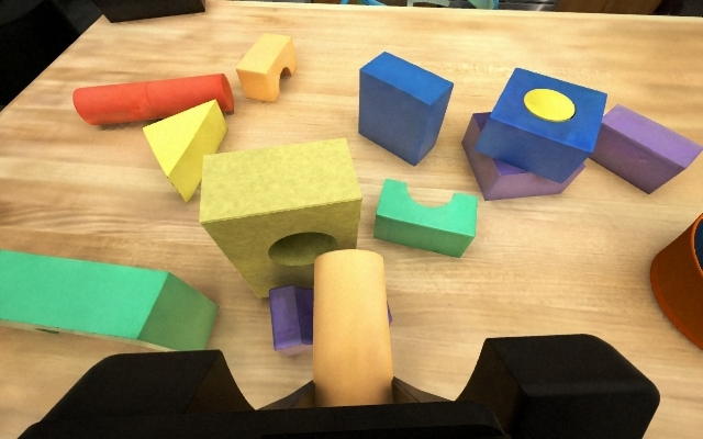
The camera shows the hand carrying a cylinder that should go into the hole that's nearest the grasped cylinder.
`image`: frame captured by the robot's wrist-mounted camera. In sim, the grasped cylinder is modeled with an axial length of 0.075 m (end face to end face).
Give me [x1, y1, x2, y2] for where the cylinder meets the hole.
[160, 149, 450, 439]
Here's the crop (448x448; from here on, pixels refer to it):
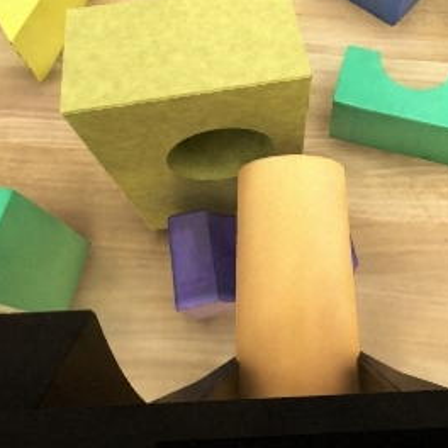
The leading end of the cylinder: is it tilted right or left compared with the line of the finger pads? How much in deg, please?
right, 1 degree
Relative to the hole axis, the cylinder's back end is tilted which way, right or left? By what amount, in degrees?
left, 10 degrees
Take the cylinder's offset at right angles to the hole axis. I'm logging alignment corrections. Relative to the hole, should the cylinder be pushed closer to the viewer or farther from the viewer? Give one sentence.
It should be pushed farther from the viewer.
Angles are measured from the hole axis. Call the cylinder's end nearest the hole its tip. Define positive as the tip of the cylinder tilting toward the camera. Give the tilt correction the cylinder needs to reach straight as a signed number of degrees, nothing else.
-7
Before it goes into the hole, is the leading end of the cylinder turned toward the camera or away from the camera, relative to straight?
toward
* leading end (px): (290, 171)
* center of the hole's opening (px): (221, 156)
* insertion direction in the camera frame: [-0.21, -0.84, 0.51]
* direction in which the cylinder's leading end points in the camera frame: [-0.03, -0.91, 0.41]
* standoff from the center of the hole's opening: 14.3 mm
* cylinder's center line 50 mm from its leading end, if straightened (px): (323, 318)
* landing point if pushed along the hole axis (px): (283, 136)
